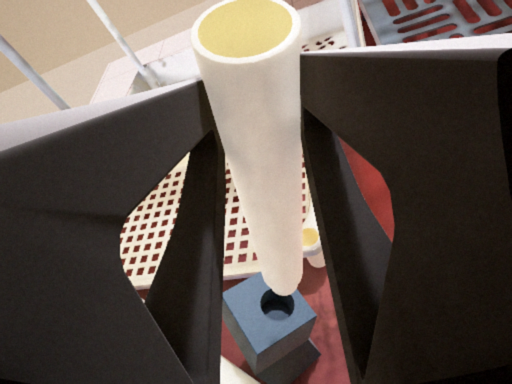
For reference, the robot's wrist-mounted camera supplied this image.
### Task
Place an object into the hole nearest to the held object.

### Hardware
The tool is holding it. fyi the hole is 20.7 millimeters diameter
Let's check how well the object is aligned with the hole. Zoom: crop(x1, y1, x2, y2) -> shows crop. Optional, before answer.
crop(200, 154, 430, 384)
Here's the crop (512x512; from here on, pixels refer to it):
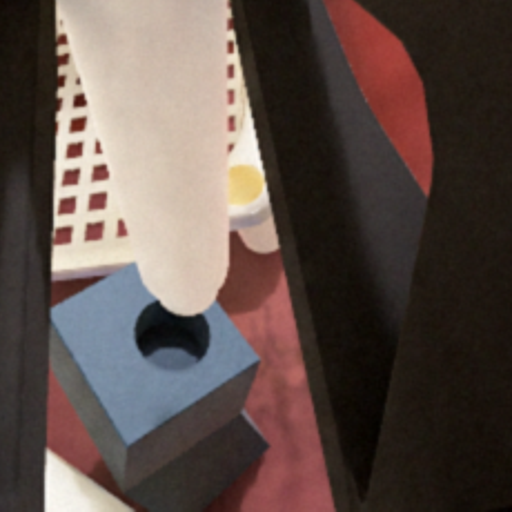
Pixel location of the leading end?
(186, 283)
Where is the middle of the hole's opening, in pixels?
(172, 333)
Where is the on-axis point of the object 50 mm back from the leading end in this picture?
(172, 193)
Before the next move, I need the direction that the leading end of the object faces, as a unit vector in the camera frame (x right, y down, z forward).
[0.11, 0.52, 0.84]
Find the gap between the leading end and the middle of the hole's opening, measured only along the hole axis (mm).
42 mm
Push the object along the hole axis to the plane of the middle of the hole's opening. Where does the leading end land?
(173, 357)
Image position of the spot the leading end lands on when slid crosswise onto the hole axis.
(184, 256)
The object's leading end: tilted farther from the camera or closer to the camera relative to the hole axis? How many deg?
Farther, 11 degrees
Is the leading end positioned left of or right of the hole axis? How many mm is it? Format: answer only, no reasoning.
Right, 1 mm
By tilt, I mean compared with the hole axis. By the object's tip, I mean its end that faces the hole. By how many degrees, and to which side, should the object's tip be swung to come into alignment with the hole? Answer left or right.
6 degrees, left
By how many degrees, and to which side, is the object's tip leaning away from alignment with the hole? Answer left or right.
6 degrees, right
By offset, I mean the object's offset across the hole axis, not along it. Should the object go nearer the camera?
No
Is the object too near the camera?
Yes
